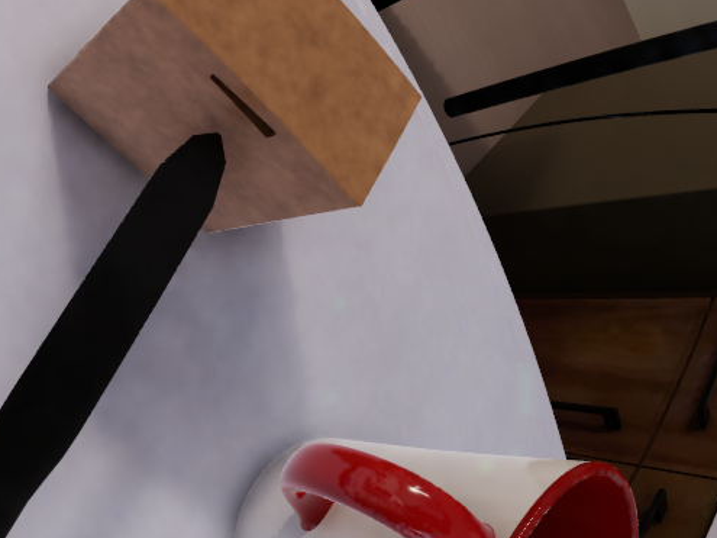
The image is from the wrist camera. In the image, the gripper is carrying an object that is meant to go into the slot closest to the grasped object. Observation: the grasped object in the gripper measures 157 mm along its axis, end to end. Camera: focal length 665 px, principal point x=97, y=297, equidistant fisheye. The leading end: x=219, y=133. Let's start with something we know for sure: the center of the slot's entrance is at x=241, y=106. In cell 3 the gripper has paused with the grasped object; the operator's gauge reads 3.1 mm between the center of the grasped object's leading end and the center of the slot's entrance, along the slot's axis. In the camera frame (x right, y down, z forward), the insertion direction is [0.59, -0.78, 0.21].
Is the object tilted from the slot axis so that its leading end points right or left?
left

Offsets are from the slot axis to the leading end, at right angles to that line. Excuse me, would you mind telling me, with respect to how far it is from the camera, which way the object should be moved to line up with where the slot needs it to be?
Nearer the camera

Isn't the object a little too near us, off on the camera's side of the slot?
No

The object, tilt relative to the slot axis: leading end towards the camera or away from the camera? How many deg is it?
towards, 1°

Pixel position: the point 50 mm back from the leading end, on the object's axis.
x=105, y=314

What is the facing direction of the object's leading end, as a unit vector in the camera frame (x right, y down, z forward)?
[0.53, -0.82, 0.20]

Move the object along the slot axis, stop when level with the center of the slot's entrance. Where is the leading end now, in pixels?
x=225, y=124
